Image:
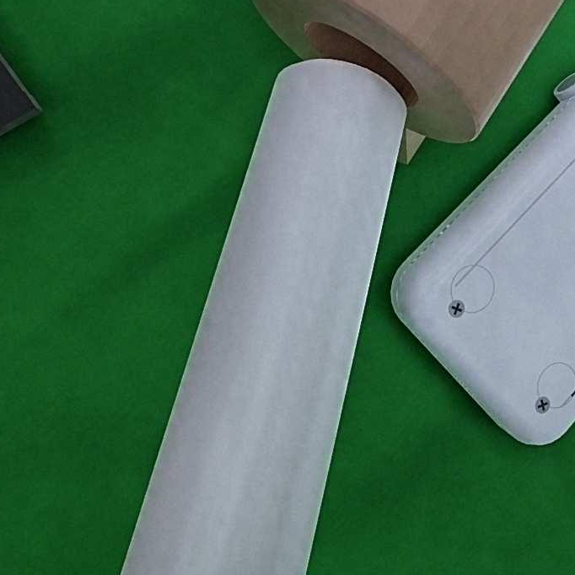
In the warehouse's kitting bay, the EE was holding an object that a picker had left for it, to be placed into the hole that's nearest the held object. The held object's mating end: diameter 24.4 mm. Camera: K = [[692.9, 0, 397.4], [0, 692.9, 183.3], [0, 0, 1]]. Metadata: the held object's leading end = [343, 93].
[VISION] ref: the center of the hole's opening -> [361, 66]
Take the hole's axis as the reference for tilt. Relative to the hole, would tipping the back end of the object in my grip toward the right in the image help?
No
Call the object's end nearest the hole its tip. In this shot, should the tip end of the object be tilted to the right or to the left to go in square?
It should be tilted to the right.
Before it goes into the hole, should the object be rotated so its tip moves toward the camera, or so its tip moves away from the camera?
It should be rotated so its tip moves toward the camera.
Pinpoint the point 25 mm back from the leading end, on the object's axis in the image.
[309, 218]
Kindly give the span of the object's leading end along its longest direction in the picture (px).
133
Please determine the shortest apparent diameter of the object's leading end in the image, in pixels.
66
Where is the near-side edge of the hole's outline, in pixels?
[372, 49]
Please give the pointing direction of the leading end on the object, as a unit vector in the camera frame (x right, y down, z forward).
[0.20, -0.90, 0.40]
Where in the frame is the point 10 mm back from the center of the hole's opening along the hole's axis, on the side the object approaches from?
[331, 110]
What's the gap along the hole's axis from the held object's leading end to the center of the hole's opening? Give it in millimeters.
6.2 mm
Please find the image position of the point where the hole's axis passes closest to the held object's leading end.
[342, 93]
